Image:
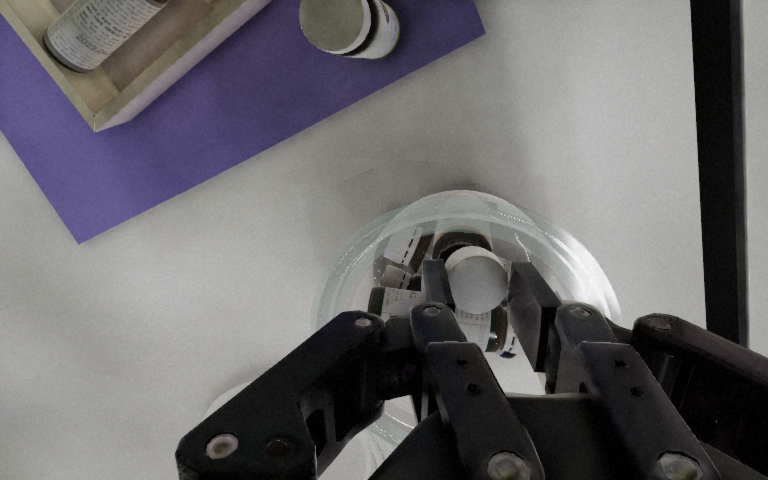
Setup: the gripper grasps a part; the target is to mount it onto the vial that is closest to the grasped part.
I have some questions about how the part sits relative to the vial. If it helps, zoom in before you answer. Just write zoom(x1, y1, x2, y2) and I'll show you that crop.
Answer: zoom(420, 210, 540, 330)
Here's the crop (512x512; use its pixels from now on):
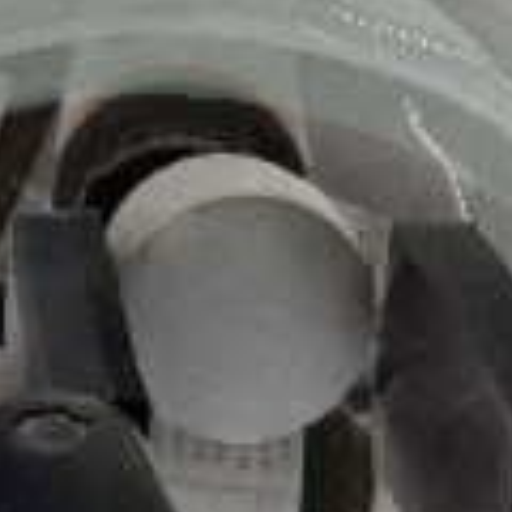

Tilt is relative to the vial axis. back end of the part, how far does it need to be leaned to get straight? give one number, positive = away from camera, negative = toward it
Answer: +6°

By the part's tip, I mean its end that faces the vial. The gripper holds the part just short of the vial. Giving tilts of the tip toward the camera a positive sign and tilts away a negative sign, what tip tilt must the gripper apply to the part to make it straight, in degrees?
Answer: +6°

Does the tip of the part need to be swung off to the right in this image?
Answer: Yes.
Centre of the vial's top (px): (178, 243)
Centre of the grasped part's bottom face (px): (218, 269)
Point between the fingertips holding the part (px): (221, 320)
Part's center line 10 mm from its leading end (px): (237, 307)
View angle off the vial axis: 23 degrees
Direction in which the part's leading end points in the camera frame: [0.02, -0.24, 0.97]
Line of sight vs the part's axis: 20 degrees
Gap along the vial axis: 4.5 mm
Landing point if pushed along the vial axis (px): (217, 248)
